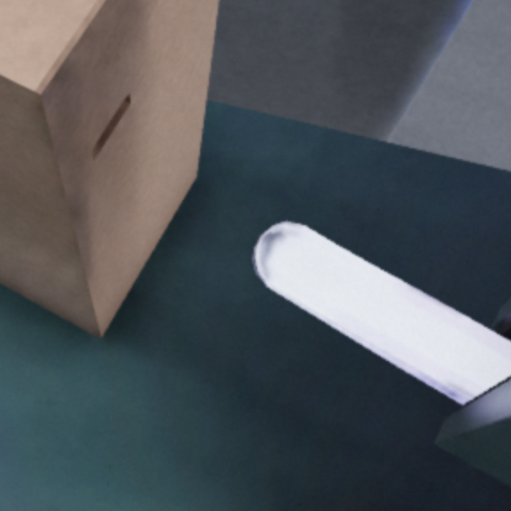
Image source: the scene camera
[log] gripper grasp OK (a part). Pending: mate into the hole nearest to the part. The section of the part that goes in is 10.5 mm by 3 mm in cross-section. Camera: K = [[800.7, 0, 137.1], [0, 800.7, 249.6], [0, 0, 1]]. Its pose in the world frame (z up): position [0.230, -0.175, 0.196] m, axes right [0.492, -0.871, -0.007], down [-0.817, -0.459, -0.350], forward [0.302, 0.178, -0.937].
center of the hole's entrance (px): (111, 126)
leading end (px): (259, 239)
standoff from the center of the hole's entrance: 27.5 mm
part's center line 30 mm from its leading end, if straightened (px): (452, 338)
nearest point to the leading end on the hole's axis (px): (275, 208)
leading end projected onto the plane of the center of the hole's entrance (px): (97, 157)
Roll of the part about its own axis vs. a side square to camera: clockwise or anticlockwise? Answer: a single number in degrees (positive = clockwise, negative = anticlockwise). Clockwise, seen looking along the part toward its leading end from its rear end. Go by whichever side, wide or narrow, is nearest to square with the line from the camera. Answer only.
20
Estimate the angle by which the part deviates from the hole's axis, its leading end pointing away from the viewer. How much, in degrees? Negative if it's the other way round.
-8
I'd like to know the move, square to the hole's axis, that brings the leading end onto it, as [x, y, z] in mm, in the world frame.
[4.5, 0.0, 2.5]
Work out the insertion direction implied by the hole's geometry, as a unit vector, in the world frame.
[0.00, 1.00, 0.00]
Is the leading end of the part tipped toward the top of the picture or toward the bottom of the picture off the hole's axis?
up
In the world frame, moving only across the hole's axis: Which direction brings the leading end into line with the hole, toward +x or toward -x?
+x
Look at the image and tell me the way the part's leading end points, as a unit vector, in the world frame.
[0.00, 0.99, 0.15]
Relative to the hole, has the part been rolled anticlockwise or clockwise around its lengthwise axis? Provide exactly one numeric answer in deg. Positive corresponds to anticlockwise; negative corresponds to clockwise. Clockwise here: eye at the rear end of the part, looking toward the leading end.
2
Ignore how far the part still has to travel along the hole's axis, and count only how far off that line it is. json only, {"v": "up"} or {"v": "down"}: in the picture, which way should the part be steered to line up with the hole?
{"v": "up"}
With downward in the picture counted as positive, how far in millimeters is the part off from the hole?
+5.2 mm
